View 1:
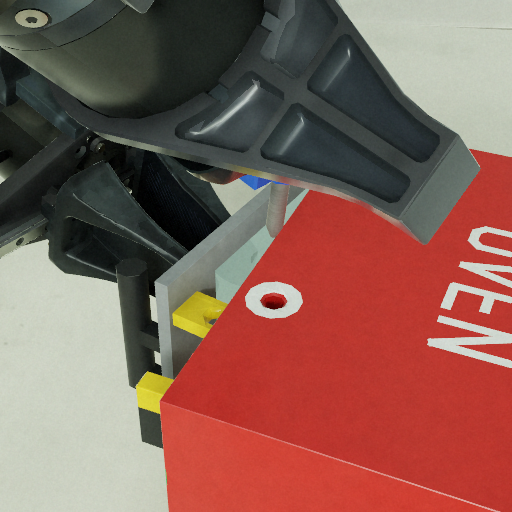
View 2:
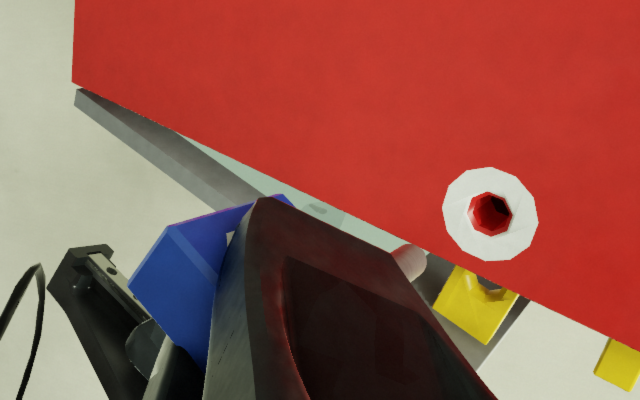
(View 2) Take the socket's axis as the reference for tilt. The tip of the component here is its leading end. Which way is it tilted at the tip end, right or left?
left
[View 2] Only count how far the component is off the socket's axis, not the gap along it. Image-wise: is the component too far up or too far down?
Too far down
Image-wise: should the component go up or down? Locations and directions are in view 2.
Up
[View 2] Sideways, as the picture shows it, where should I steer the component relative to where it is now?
Further right
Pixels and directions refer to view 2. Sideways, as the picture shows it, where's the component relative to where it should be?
Too far left
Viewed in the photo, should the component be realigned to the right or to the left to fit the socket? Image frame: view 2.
Right
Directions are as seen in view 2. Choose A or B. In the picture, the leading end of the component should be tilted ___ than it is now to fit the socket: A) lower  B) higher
B
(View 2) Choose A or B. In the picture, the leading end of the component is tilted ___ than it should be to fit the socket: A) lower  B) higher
A
